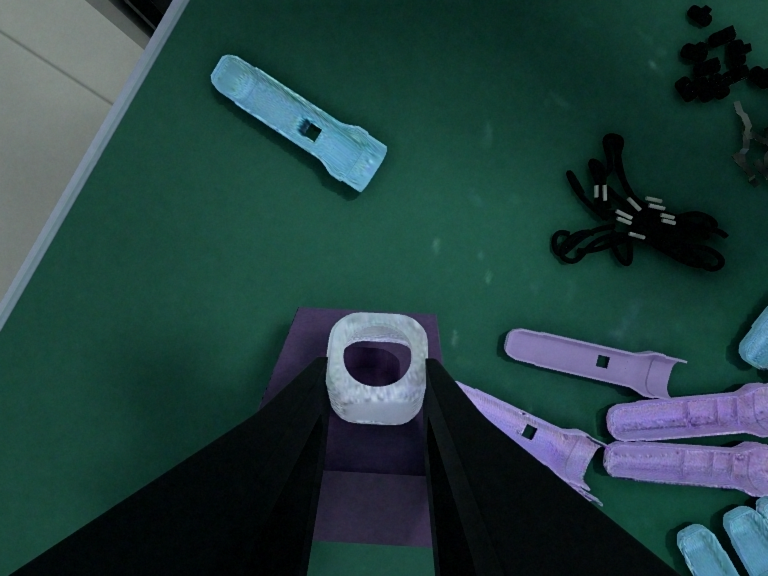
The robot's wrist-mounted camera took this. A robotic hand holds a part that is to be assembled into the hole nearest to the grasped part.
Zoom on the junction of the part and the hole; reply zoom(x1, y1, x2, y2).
zoom(200, 240, 460, 500)
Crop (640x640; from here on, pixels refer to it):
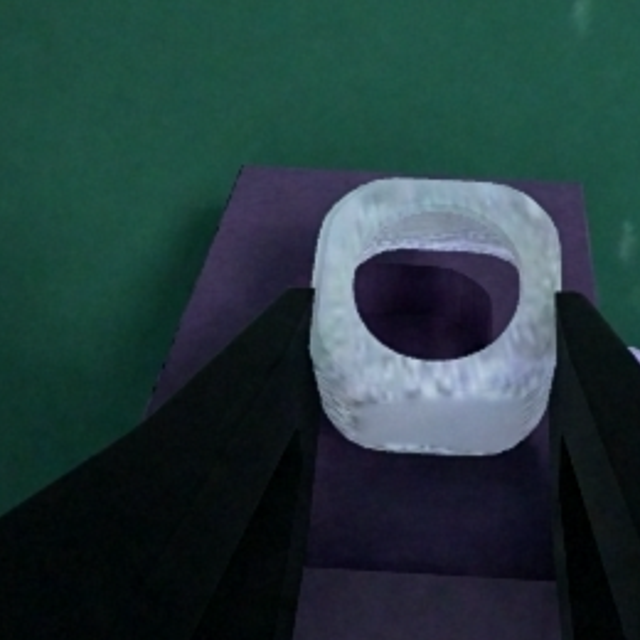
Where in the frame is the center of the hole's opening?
[384, 330]
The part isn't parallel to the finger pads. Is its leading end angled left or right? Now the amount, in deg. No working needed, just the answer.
Left, 1.3°
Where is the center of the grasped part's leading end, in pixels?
[436, 341]
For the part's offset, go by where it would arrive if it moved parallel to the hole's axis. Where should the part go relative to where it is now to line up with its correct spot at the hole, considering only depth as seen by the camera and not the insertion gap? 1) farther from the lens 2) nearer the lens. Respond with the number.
1
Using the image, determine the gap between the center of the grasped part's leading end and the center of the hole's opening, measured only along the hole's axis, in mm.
11.3 mm
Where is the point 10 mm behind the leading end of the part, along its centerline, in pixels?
[436, 302]
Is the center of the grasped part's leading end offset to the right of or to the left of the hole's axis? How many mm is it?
Right, 6.5 mm
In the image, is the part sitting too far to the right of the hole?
Yes
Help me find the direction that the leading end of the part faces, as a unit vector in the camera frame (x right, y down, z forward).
[-0.02, 0.59, 0.81]
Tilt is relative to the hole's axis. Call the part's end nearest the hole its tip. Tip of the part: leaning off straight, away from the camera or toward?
Away
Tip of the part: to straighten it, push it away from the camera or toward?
Toward
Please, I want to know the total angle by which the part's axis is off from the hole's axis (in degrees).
24.3°
